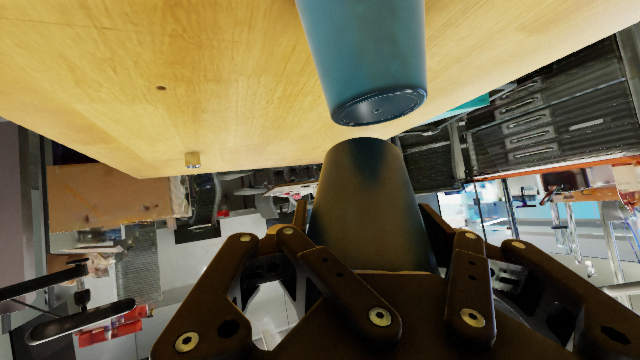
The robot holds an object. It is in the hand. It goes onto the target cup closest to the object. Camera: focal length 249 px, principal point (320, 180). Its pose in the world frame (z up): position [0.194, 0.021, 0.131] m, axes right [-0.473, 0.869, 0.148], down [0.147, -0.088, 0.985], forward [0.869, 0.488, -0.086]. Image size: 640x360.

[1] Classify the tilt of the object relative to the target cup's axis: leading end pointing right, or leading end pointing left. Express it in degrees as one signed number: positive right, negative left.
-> 5

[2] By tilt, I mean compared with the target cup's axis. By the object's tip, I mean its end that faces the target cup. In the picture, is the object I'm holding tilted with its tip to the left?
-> No

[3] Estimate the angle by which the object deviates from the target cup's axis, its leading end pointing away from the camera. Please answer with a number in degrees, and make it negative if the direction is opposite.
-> 27

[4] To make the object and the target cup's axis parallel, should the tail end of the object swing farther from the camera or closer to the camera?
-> farther

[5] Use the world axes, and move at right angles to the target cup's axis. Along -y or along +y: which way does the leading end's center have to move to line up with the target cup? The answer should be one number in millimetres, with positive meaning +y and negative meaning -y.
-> -11.3

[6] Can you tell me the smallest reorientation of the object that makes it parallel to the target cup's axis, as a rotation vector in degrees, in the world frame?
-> [-22, 17, 0]

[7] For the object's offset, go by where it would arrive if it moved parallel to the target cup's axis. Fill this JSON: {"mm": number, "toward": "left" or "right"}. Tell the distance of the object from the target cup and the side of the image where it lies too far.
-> {"mm": 15.0, "toward": "left"}

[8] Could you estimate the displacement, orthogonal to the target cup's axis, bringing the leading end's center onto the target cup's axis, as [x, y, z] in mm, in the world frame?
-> [-35.0, -11.3, 0.0]

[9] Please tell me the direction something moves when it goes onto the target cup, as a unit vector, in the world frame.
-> [0.00, 0.00, -1.00]

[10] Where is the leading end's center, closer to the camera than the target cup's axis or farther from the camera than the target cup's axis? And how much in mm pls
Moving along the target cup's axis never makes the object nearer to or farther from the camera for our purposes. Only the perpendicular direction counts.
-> 33.6 mm farther

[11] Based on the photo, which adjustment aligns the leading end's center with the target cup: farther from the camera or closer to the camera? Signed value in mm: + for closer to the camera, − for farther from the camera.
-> 33.6
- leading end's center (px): (362, 160)
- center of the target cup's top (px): (377, 112)
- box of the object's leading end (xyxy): [324, 135, 401, 179]
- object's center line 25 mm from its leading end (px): (363, 190)
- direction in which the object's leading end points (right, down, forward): [0.06, -0.86, 0.50]
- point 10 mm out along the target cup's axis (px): (380, 129)
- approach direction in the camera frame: [-0.15, -0.99, 0.09]
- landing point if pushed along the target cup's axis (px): (357, 131)
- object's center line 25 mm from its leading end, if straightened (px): (367, 194)
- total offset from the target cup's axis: 36.7 mm
